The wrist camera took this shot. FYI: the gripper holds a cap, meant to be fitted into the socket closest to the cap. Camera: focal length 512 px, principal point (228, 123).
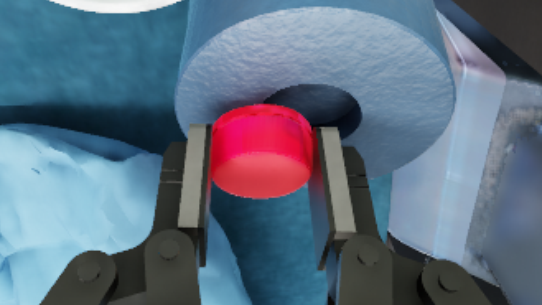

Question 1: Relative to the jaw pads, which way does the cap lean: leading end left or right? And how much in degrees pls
0°

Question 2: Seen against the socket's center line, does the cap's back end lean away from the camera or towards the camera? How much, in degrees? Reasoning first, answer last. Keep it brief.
Leading end at (261, 133)
10 mm back along its center line: (261, 160)
If it were straight, that would be at (260, 159)
The difference has a component of 1.5 px away from the camera
At about 1.86 px/mm, that's 1.5 / 1.86 = 0.8 mm
Its back end leans asin(0.8 / 10) = 5° that way, so its leading end points towards the camera
=> 5° away

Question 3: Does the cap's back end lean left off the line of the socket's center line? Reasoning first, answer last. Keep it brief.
Leading end at (261, 133)
10 mm back along its center line: (261, 160)
If it were straight, that would be at (260, 159)
The difference has a component of 1.5 px right
At about 3.28 px/mm, that's 1.5 / 3.28 = 0.5 mm
Its back end leans asin(0.5 / 10) = 3° that way, so its leading end points left
=> No

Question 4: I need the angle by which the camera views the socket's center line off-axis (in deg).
51

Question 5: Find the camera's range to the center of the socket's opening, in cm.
16.7 cm

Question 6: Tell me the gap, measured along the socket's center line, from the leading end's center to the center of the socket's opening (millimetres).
6.9

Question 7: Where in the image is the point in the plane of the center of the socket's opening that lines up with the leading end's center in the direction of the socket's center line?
(262, 116)

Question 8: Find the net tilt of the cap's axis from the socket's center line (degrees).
5
